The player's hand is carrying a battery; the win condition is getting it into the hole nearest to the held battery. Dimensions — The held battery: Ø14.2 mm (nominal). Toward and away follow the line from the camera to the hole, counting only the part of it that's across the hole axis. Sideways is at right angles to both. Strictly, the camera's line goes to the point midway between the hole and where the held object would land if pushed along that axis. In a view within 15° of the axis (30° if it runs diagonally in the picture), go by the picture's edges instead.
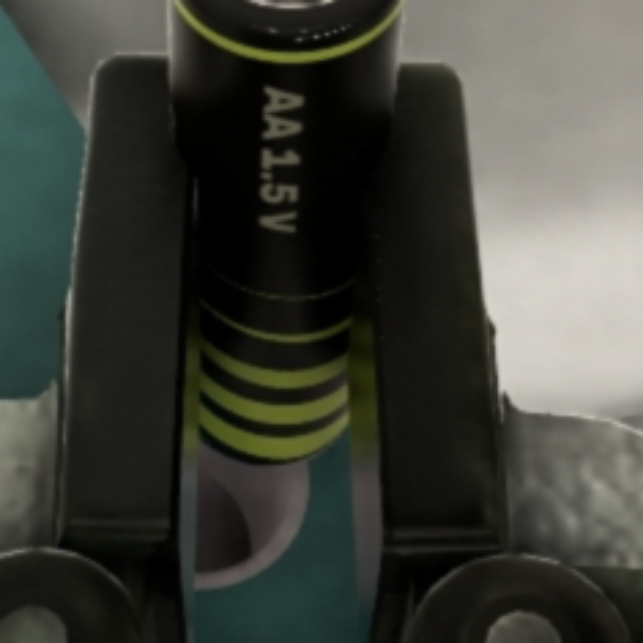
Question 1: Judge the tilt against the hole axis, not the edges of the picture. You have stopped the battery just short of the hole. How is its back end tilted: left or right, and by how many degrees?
Left, 12°
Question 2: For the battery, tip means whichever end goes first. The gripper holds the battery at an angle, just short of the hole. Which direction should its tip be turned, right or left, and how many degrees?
Left, 12 degrees
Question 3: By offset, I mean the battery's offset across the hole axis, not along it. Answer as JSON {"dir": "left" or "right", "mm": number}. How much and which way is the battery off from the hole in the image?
{"dir": "right", "mm": 3.0}
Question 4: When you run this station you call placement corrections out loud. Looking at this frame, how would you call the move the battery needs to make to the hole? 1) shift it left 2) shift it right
1
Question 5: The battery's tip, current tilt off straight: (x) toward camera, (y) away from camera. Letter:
x
